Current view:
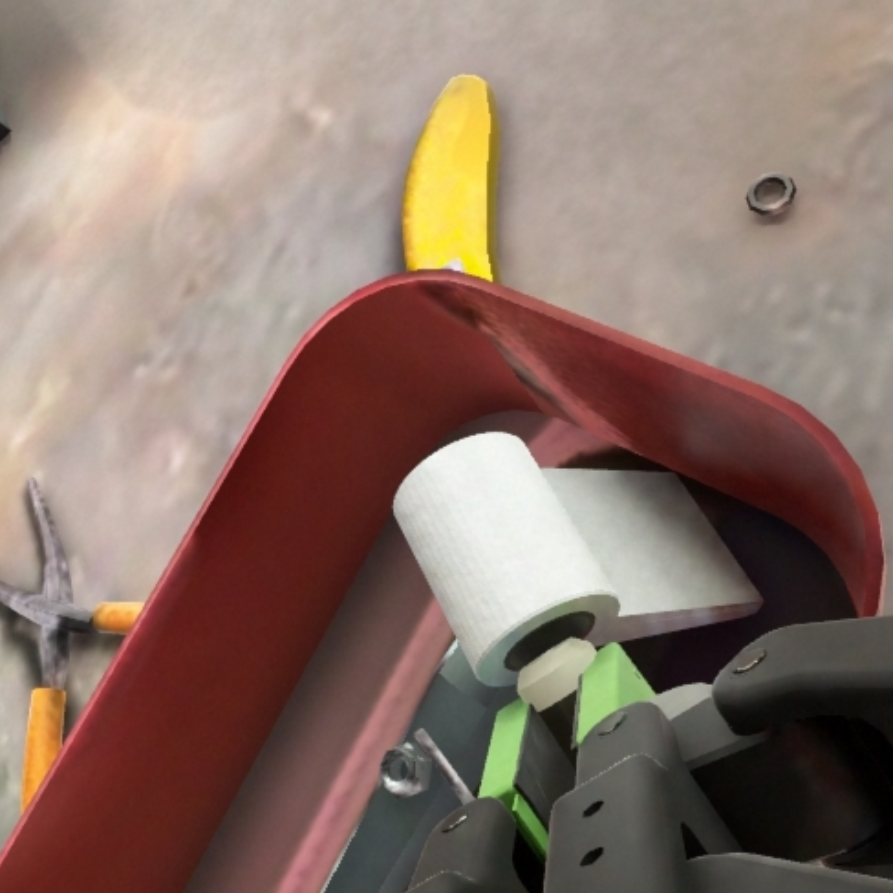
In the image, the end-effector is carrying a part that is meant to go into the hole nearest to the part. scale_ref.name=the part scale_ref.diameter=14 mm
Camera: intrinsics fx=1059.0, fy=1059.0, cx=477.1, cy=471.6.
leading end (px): (545, 654)
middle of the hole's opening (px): (550, 641)
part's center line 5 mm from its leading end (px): (562, 680)
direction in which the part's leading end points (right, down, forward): [-0.54, -0.83, 0.13]
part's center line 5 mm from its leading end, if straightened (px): (560, 680)
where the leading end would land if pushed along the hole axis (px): (539, 642)

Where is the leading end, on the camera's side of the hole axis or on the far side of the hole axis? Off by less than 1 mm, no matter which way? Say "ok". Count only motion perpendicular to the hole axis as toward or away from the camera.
camera's side

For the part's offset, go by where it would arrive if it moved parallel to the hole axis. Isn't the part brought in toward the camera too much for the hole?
Yes

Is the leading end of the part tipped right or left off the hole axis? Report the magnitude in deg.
left, 4°

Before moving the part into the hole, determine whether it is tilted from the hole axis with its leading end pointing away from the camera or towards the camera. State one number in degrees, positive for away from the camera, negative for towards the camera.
-23

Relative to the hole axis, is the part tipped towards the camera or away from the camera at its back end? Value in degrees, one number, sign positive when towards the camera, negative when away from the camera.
-23
